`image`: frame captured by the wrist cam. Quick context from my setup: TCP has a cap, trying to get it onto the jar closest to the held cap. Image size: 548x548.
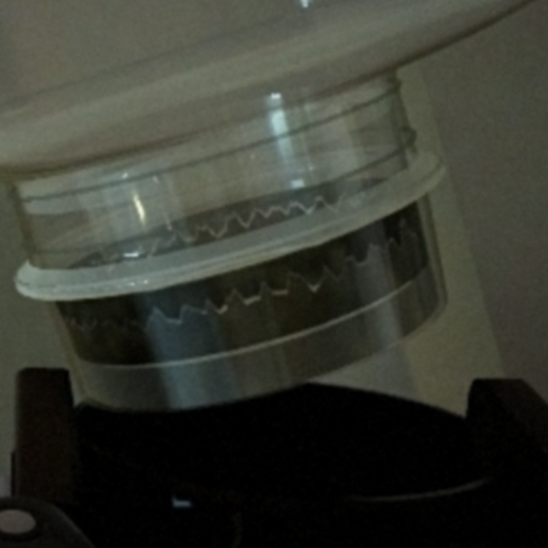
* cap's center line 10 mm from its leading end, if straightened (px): [304, 502]

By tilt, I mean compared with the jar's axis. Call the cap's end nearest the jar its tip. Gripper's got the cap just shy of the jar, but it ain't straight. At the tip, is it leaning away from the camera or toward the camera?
Away

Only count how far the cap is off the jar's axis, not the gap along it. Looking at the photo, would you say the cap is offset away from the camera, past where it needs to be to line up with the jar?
No

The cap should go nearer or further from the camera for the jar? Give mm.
Further, 7 mm.
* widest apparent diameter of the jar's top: 383 px
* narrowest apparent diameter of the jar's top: 100 px

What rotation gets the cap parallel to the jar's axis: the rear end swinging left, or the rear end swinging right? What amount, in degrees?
right, 18°
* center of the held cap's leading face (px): [283, 428]
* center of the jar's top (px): [257, 338]
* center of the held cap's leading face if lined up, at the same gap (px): [278, 410]
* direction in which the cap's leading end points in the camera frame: [0.03, -1.00, -0.09]
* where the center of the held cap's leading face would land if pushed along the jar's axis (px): [261, 353]
